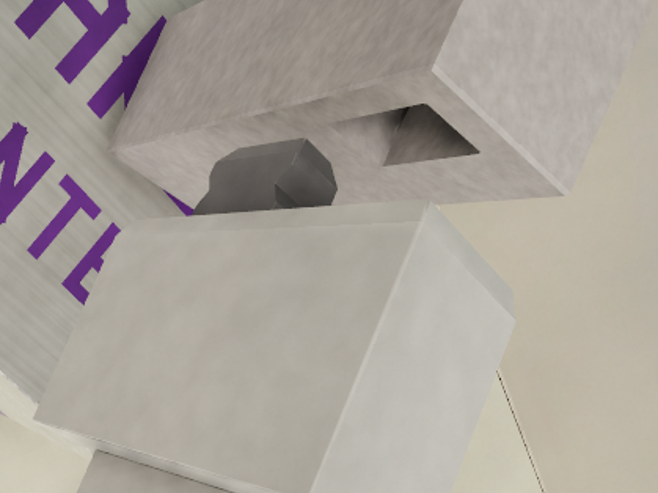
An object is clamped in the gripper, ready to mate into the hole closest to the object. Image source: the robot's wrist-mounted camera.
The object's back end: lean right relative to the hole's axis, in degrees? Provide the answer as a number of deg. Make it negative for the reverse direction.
1
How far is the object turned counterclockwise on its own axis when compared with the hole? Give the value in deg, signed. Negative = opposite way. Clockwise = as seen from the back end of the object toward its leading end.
-8
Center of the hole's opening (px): (400, 137)
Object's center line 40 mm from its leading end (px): (151, 460)
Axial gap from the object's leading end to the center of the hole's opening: 6.9 mm
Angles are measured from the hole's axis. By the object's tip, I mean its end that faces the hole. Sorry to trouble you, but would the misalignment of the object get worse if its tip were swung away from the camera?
Yes
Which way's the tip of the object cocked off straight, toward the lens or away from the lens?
Away
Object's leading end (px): (283, 154)
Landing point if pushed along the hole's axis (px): (307, 102)
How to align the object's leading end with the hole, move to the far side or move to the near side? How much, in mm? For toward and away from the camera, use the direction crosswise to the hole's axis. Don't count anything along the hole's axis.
Near side, 0.6 mm
